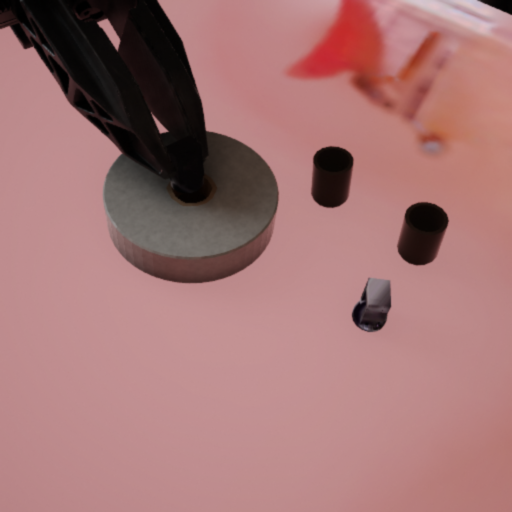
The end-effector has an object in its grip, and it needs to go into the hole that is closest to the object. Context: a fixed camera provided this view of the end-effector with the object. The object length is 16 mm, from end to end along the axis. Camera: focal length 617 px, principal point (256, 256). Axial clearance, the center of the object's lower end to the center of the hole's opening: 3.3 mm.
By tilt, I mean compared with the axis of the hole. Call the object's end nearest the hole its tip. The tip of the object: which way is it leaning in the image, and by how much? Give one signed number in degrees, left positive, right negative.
-5°

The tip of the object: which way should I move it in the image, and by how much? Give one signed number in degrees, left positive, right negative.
5°

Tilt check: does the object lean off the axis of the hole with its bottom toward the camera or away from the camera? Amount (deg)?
Toward, 6°

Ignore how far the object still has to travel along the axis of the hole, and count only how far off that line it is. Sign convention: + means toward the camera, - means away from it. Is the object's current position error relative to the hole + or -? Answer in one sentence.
The error is +.

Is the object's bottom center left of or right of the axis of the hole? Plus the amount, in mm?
Left, 1.5 mm

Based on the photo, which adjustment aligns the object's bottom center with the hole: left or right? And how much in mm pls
Right, 1.5 mm
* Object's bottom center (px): (187, 183)
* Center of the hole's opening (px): (191, 188)
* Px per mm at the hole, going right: 2.8
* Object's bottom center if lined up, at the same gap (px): (191, 181)
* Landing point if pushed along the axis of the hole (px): (187, 189)
